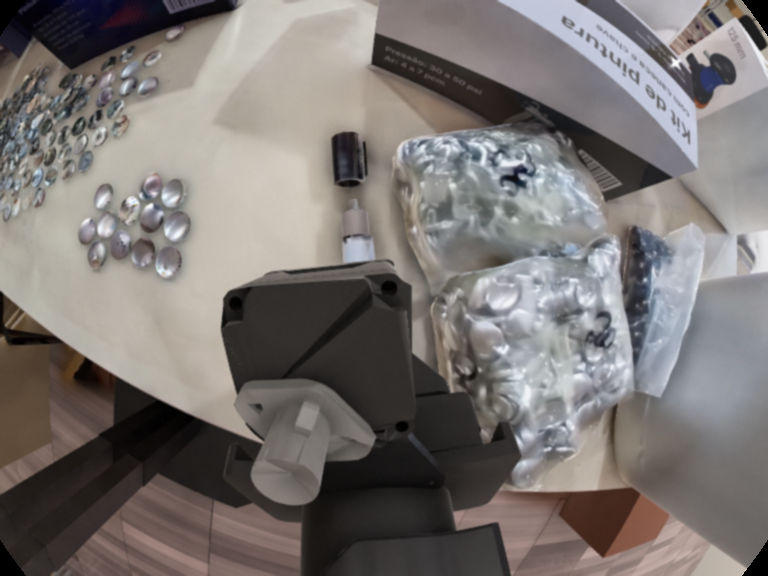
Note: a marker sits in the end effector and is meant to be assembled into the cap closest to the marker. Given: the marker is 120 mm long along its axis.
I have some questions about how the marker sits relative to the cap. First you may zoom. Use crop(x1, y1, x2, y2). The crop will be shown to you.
crop(300, 150, 400, 250)
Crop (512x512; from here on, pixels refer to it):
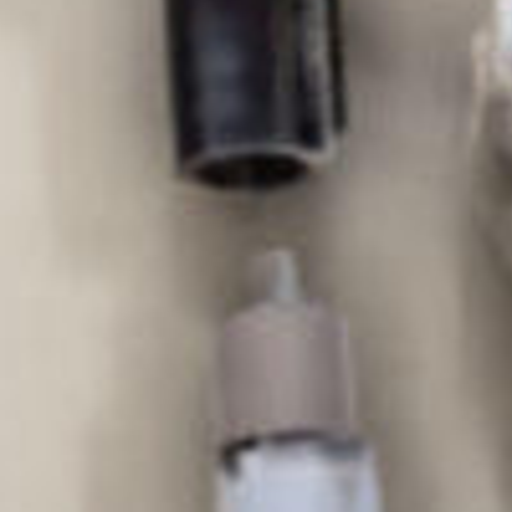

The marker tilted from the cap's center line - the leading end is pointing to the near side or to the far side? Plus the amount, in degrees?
Far side, 1°

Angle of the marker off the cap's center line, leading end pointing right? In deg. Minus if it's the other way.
-1

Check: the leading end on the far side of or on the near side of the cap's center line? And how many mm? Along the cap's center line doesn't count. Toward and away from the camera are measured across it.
Near side, 2 mm

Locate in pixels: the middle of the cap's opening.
[253, 171]

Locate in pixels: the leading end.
[271, 248]

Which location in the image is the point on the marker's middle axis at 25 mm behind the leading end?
[289, 456]

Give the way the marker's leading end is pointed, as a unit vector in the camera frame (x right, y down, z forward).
[-0.10, -1.00, 0.01]

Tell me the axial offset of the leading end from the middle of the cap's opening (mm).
11 mm

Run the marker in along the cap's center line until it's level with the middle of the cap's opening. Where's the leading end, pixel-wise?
[266, 164]

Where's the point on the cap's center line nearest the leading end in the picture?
[257, 254]

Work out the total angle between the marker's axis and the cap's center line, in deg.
1°
